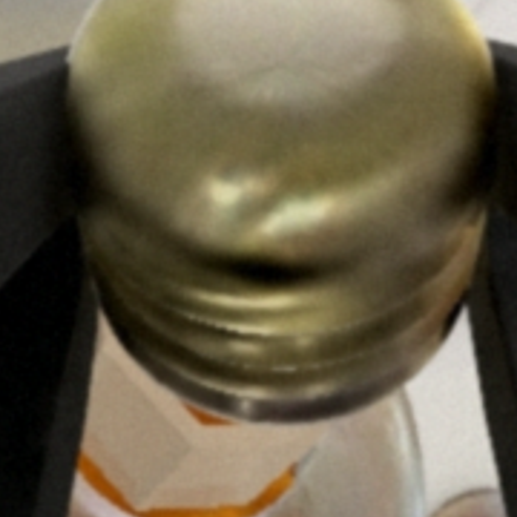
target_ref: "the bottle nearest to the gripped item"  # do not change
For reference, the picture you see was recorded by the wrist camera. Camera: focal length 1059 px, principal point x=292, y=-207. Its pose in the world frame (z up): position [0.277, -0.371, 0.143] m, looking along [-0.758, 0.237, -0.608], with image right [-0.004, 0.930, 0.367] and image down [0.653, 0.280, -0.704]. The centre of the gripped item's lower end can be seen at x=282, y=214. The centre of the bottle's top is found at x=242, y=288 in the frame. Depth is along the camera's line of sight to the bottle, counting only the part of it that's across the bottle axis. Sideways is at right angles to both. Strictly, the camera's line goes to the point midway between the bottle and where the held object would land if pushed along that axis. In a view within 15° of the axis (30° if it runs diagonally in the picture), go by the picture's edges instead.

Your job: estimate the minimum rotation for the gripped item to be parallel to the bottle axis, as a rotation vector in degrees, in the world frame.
[-20, 0, 0]

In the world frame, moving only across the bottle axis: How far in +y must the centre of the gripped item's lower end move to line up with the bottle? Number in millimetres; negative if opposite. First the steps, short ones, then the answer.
Move right ≈ 1.1 mm, along [0.57, 0.82, 0.00]
Move away from the camera ≈ -2.0 mm, along [-0.82, 0.57, 0.00]
y: 1.1 × 0.82 + -2.0 × 0.57 = -0.2 mm
Answer: -0.2

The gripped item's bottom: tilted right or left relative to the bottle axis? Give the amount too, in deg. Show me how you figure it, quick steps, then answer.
Bottom at x=282, y=214
10 mm back along its center line: x=285, y=141
If it were straight, that would be at x=334, y=147
The difference has a component of 41.9 px left
At about 14.95 px/mm, that's 41.9 / 14.95 = 2.8 mm
Its upper end leans asin(2.8 / 10) = 16° that way, so its bottom points right
Answer: Right, 16°

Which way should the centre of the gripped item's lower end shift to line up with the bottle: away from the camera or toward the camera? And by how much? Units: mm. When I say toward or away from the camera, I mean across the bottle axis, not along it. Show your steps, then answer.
Bottom at x=282, y=214, bottle at x=242, y=288
Gap along the axis ≈ 7.7 mm
Pushed straight on, it lands at x=247, y=259
Its miss has a component of 23.9 px away from the camera
Scale that way ≈ 11.75 px/mm
Offset = 23.9 / 11.75 = 2.0 mm
Answer: Toward, 2.0 mm

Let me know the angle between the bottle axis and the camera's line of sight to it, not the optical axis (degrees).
30°

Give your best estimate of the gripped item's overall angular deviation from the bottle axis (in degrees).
20°
